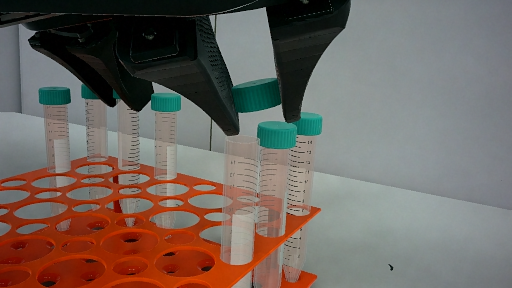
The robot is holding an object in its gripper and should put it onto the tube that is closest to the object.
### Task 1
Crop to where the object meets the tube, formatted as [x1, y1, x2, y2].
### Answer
[220, 60, 360, 200]
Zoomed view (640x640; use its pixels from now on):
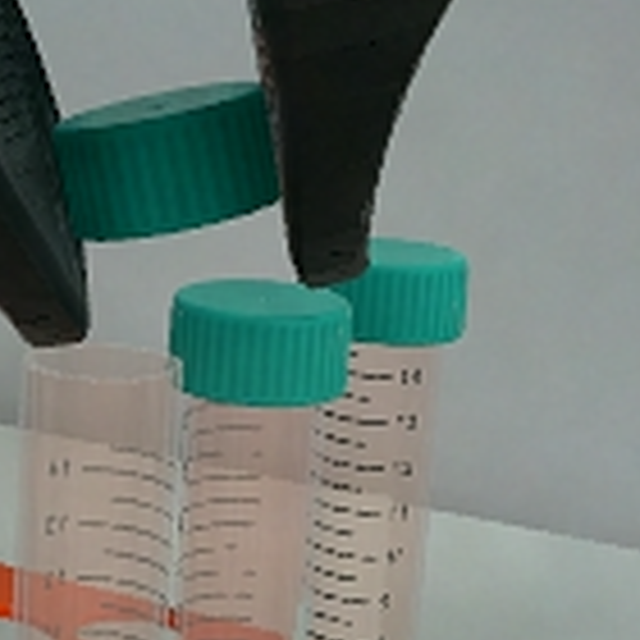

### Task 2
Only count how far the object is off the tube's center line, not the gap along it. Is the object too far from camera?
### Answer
No

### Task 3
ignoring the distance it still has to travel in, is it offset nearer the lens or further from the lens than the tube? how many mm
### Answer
nearer the lens, 11.9 mm

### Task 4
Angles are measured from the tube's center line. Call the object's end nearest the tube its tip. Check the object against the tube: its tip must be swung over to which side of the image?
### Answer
Left

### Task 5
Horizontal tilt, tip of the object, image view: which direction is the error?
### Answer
Right
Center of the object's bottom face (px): (180, 212)
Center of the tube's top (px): (103, 360)
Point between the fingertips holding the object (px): (187, 228)
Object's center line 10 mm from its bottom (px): (159, 110)
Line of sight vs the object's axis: 81 degrees
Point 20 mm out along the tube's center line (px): (110, 168)
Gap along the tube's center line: 17.8 mm
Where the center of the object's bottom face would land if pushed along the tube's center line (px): (171, 392)
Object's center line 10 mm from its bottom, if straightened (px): (185, 108)
